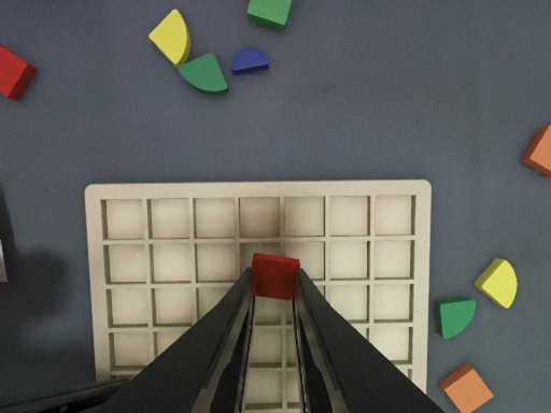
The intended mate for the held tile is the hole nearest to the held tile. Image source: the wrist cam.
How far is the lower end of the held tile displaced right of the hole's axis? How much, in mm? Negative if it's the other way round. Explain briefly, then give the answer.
Leading end at [272, 273], hole at [260, 262]
Gap along the axis ≈ 16.3 mm
Pushed straight in, it lands at [273, 263]
Its miss has a component of 12.8 px right
Scale that way ≈ 1.51 px/mm
Offset = 12.8 / 1.51 = 8.5 mm
Final answer: 8.5

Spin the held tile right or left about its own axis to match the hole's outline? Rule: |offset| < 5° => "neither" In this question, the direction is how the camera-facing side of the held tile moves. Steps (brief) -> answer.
Across its leading end, its midline runs from [250, 270] to [294, 277]
Matched to the hole, that would run from [250, 274] to [295, 273]
So it's rolled about 11° right
Final answer: left

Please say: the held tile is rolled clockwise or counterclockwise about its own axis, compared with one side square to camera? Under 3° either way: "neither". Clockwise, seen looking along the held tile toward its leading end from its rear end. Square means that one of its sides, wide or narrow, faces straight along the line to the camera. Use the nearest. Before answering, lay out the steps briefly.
Across its leading end, its midline runs from [250, 270] to [294, 277]
Square to the camera, that would run from [250, 273] to [295, 274]
So it's rolled about 9° clockwise
Final answer: clockwise

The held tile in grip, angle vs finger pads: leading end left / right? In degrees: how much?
Can't tell exactly from this view: somewhere between 4° left and 25° right. A closer look or another angle would help.

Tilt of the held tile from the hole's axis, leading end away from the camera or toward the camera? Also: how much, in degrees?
toward, 17°

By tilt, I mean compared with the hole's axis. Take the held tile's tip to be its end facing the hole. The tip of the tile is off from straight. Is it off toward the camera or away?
toward

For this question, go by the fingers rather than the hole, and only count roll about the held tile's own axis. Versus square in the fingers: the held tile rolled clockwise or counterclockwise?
clockwise
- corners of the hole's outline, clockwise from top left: [239, 242], [280, 242], [280, 281], [240, 282]
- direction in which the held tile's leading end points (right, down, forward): [0.00, -0.33, 0.94]
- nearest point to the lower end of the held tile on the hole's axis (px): [257, 273]
